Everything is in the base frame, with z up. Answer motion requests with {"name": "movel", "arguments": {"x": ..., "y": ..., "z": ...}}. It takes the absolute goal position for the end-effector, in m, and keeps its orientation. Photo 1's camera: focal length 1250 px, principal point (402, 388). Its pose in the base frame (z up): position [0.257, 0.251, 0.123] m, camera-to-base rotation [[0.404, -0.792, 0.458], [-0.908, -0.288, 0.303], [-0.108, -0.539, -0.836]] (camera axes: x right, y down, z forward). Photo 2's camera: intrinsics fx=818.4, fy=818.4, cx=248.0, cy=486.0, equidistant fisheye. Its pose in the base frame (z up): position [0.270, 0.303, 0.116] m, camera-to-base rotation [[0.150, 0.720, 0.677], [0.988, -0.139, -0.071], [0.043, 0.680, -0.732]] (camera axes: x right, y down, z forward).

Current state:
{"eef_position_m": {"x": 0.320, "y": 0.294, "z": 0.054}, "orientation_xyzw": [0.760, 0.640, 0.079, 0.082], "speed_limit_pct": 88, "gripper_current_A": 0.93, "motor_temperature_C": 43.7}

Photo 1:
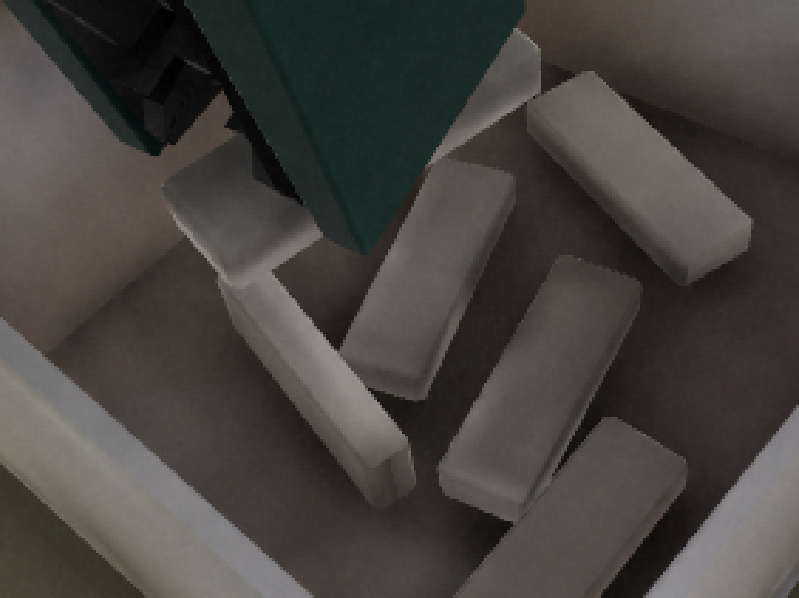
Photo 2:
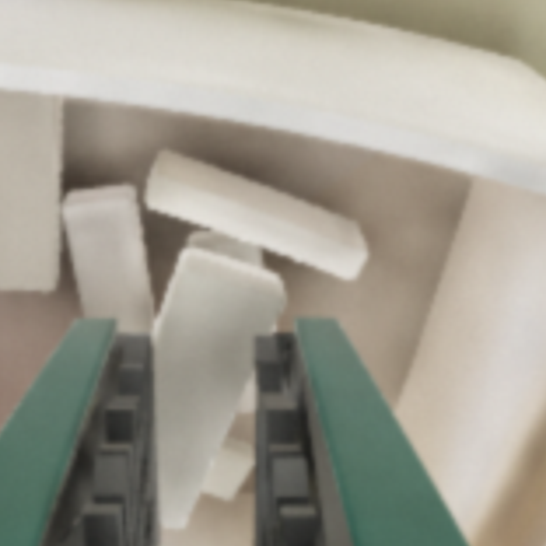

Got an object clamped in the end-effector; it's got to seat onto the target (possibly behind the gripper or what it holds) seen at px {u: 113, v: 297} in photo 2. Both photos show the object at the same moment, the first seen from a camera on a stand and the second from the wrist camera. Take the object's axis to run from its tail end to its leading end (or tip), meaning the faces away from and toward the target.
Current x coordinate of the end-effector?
0.320
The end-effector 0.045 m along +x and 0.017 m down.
{"name": "movel", "arguments": {"x": 0.365, "y": 0.294, "z": 0.037}}
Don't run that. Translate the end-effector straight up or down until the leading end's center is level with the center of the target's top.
{"name": "movel", "arguments": {"x": 0.320, "y": 0.294, "z": 0.017}}
